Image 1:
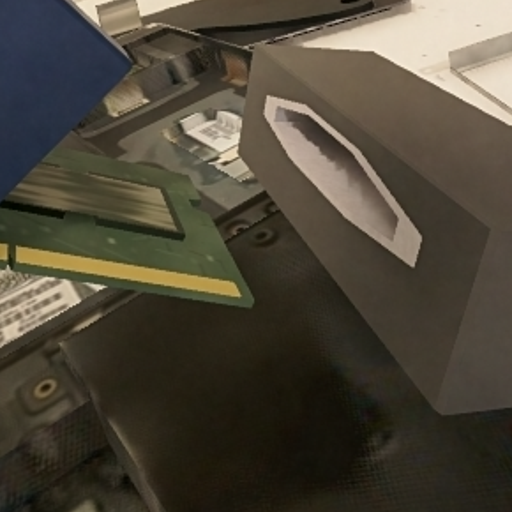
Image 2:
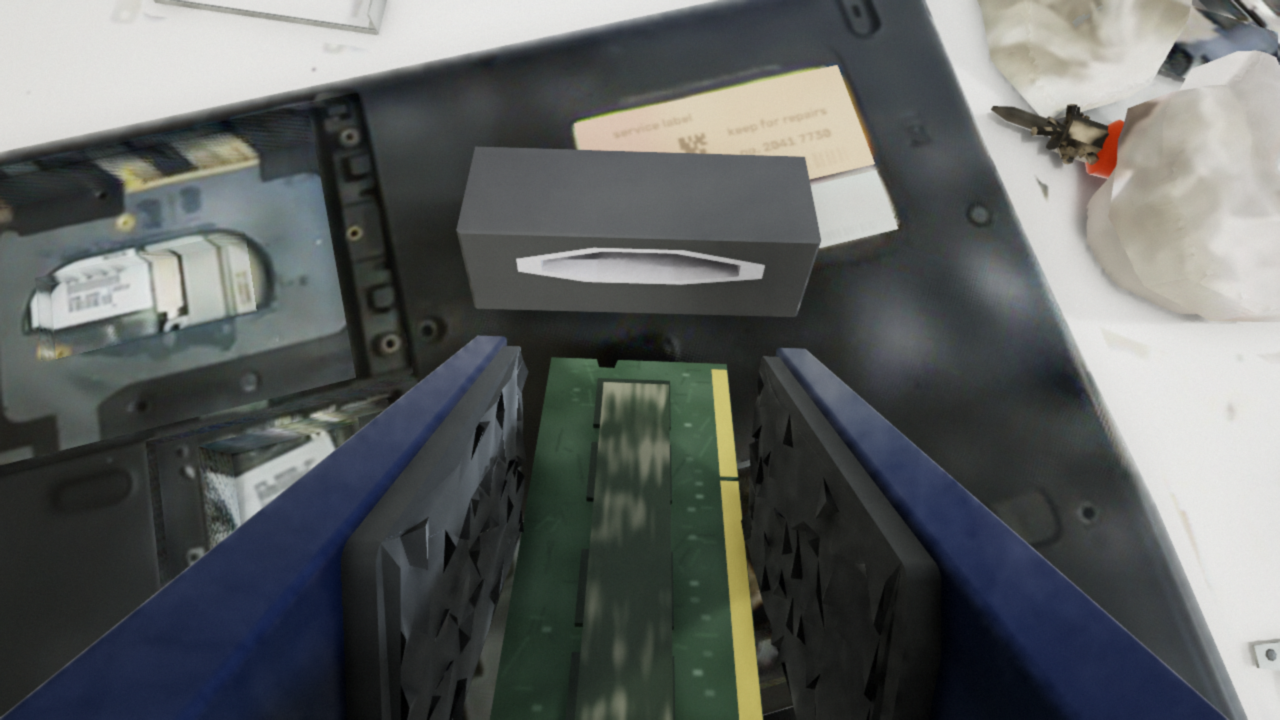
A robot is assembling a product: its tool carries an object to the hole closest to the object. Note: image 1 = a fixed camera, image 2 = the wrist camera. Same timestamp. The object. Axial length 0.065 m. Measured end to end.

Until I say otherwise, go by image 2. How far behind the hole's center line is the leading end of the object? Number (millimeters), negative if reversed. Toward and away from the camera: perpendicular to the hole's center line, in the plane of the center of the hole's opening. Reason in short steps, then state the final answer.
Image 2: leading end at [639, 363], hole at [640, 266]
Image 1: leading end at [214, 231], hole at [325, 158]
Let g be the gap along the axis, d the offset away from image 2's camera, and s the offset to the right in image 2
s ≈ -0.1 mm
In image 2 it looks 15.8 mm out along the axis: 0.73 g + 0.69 d = 15.8
In image 1 it looks 8.8 mm across the axis (down is positive): 0.92 d + 0.39 s = 8.8
Solving: g = 12.6 mm, d = 9.6 mm
Answer: 9.6
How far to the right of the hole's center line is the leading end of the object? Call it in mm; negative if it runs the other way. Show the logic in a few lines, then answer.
Leading end at [639, 363], hole at [640, 266]
Gap along the axis ≈ 12.7 mm
Pushed straight in, it lands at [639, 304]
Its miss has a component of 0.6 px to the left
Scale that way ≈ 5.86 px/mm
Offset = 0.6 / 5.86 = 0.1 mm
Answer: -0.1
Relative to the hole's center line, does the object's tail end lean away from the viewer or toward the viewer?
Toward
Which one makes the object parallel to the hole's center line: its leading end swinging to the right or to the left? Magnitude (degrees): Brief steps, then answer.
Leading end at [639, 363]
50 mm back along its center line: [629, 655]
If it were straight, that would be at [635, 687]
The difference has a component of 5.6 px to the left
At about 8.37 px/mm, that's 5.6 / 8.37 = 0.7 mm
Its tail end leans asin(0.7 / 50) = 1° that way, so its leading end points to the right
Answer: Left, 1°
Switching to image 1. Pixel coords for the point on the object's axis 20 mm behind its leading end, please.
[50, 199]
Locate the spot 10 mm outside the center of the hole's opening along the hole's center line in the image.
[247, 158]
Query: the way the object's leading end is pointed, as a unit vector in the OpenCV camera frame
[0.91, 0.23, 0.34]
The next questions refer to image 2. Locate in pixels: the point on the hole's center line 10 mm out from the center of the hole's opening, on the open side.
[640, 313]
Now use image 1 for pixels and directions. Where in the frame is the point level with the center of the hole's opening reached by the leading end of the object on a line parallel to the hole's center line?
[311, 228]
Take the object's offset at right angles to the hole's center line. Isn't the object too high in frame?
No
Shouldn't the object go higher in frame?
Yes
